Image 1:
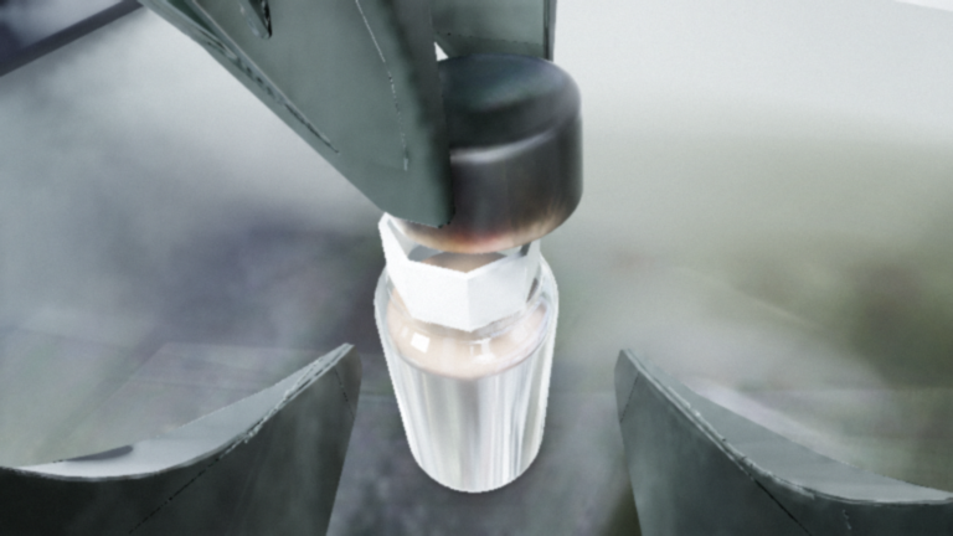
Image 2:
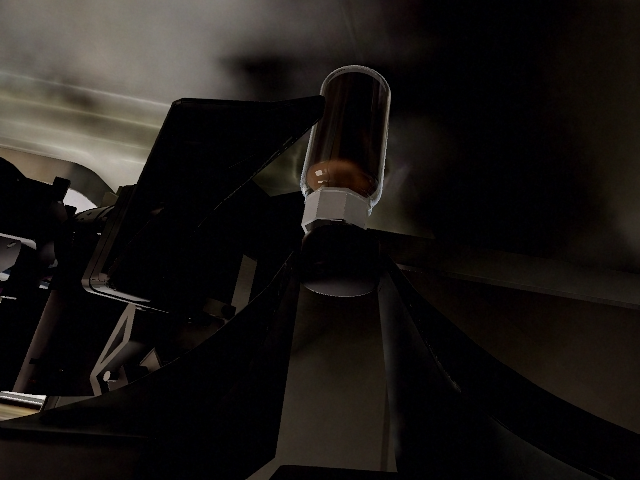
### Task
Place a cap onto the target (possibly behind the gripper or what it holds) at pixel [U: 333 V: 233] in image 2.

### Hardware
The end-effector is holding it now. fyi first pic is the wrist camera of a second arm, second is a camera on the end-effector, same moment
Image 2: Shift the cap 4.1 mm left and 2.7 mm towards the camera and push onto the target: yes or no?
No. Swing the cap's back end 3° left and 8° away from the camera, pivoting on its leading end. Then make that move, and push it straight on.
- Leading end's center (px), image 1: [483, 190]
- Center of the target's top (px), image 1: [461, 216]
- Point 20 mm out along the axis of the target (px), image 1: [456, 129]
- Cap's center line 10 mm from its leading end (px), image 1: [477, 143]
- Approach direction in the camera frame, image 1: [0.02, 0.65, 0.76]
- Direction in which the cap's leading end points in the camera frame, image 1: [0.11, 0.73, 0.67]
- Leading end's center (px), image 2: [340, 245]
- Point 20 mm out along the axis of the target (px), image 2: [327, 273]
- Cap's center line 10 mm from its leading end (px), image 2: [339, 264]
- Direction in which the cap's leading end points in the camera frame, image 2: [0.10, -0.86, 0.51]
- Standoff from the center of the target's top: 4.5 mm
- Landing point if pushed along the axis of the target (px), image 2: [342, 236]
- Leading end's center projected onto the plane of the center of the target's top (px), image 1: [484, 207]
